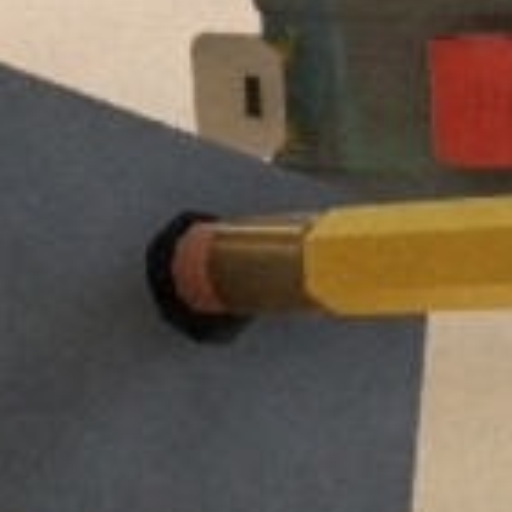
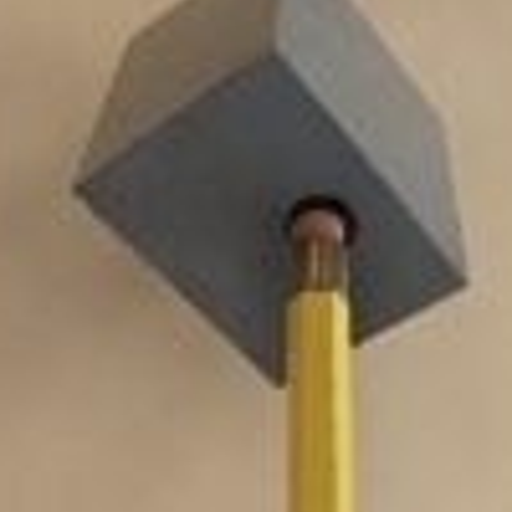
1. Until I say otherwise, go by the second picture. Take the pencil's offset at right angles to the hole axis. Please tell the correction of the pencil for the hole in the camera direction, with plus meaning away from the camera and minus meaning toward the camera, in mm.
+1 mm

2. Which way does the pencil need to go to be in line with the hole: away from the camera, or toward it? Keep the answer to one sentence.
It needs to go away from the camera.

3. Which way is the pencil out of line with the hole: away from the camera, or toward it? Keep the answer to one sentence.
It is out of line toward the camera.

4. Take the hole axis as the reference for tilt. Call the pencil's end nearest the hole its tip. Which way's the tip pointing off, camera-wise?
Toward the camera.

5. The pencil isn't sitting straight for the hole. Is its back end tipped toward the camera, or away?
Away
